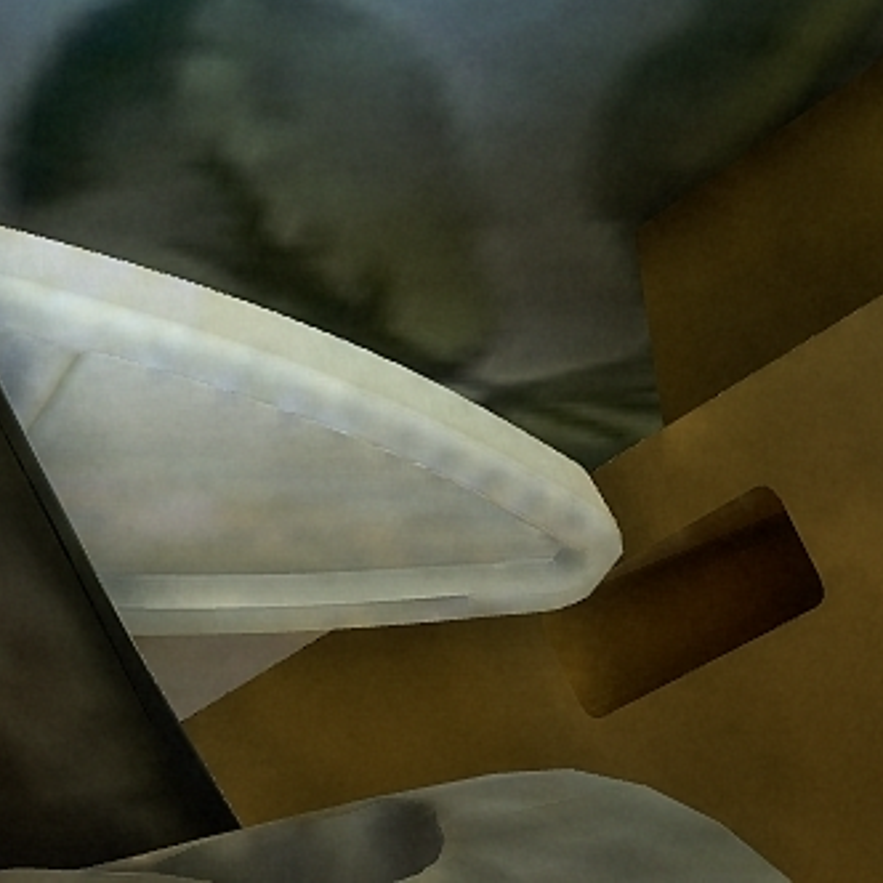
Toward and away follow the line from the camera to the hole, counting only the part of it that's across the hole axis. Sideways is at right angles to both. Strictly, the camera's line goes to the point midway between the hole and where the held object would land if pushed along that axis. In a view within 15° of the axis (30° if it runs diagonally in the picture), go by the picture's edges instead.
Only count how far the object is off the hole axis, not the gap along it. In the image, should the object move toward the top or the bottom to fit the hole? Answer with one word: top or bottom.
bottom

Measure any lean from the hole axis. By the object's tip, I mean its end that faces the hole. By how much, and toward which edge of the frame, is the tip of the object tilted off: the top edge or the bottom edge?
22° toward the bottom edge

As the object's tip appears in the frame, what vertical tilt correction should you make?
Tip tilted up

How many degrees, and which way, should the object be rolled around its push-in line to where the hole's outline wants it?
23° clockwise.

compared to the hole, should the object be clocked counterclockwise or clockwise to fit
clockwise

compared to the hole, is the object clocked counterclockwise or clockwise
counterclockwise
